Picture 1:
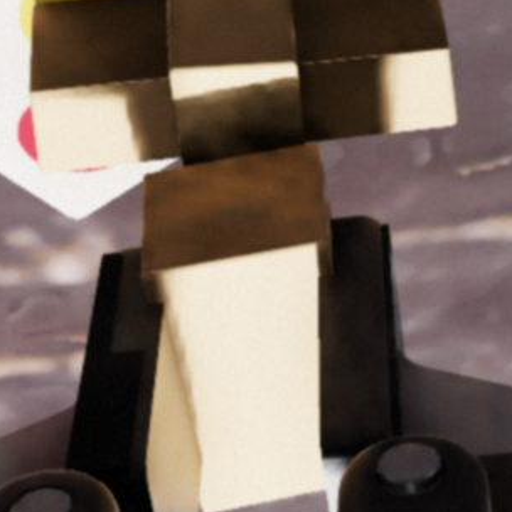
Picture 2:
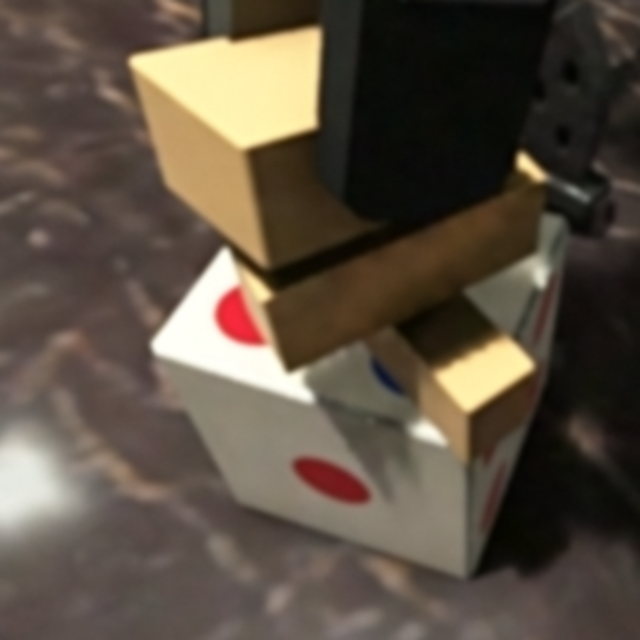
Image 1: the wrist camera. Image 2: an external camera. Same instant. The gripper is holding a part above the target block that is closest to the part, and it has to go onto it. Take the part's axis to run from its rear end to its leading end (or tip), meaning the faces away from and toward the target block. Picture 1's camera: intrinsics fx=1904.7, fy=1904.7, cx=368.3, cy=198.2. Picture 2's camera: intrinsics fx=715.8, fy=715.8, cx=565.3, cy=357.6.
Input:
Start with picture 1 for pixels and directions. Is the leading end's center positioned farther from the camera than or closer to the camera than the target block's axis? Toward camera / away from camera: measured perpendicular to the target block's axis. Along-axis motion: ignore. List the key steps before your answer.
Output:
Picture 1: leading end at [256, 284], target block at [251, 212]
Picture 2: leading end at [356, 178], target block at [395, 202]
Let g be the gap along the axis, d the offset away from picture 1's camera, and s the offset to the right in picture 1
s ≈ 0.1 mm
In picture 1 it looks 7.5 mm out along the axis: 0.73 g + 0.69 d = 7.5
In picture 2 it looks 3.0 mm out along the axis: 0.76 g - 0.28 d - 0.59 s = 3.0
Solving: g = 5.8 mm, d = 4.8 mm
Final answer: Farther
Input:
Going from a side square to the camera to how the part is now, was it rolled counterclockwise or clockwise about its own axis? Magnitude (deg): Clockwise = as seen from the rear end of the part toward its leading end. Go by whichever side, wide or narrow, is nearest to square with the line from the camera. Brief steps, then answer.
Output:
Across its leading end, its midline runs from [171, 295] to [342, 272]
Square to the camera, that would run from [170, 288] to [342, 280]
So it's rolled about 7° counterclockwise
Final answer: 7° counterclockwise
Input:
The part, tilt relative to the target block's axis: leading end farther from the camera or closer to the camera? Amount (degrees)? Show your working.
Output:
Leading end at [256, 284]
10 mm back along its center line: [259, 353]
If it were straight, that would be at [262, 358]
The difference has a component of 5.2 px closer to the camera
At about 6.28 px/mm, that's 5.2 / 6.28 = 0.8 mm
Its rear end leans asin(0.8 / 10) = 5° that way, so its leading end points farther from the camera
Final answer: 5° farther
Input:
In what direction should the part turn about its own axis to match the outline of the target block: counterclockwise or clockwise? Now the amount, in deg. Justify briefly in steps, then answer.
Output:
Across its leading end, its midline runs from [171, 295] to [342, 272]
Matched to the target block, that would run from [170, 291] to [342, 276]
So it's rolled about 4° counterclockwise
Final answer: 4° clockwise
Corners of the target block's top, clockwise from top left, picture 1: [164, 72], [299, 59], [325, 333], [209, 344]
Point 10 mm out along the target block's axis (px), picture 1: [256, 284]
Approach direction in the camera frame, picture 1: [-0.09, -0.72, 0.69]
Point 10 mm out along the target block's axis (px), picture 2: [389, 136]
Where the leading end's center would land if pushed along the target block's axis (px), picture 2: [361, 215]
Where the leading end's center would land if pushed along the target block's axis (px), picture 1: [253, 243]
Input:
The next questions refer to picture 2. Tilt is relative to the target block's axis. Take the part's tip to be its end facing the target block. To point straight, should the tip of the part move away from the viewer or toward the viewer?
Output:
away
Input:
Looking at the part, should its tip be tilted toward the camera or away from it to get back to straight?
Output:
away
